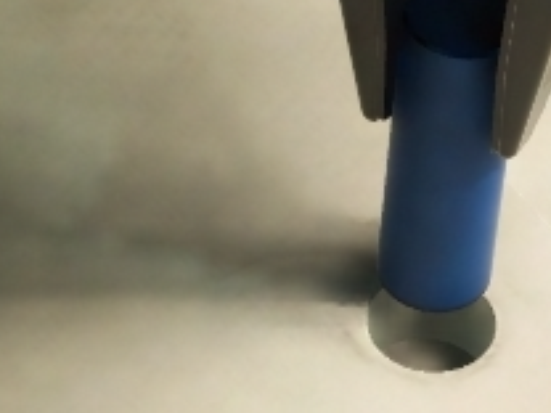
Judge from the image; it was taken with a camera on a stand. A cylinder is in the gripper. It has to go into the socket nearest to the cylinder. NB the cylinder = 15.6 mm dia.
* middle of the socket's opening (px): (431, 321)
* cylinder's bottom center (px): (433, 271)
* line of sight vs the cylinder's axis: 42 degrees

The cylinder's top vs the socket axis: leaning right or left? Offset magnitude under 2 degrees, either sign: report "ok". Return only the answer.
ok

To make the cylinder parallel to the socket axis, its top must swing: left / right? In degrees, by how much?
left, 1 degree
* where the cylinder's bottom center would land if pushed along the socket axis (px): (433, 279)
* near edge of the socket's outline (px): (427, 371)
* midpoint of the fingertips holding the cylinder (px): (451, 132)
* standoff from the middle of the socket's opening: 1.6 mm
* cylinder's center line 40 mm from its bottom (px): (458, 63)
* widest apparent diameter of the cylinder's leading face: 116 px
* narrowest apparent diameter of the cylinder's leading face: 86 px
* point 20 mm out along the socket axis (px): (439, 222)

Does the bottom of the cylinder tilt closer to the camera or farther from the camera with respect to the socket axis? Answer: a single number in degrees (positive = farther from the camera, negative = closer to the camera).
0
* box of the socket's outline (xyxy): [367, 273, 495, 371]

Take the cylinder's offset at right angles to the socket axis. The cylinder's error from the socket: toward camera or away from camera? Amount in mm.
Away from camera, 7.6 mm.

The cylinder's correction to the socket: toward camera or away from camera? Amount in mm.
Toward camera, 7.6 mm.
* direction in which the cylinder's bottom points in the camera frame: [-0.08, 0.66, 0.75]
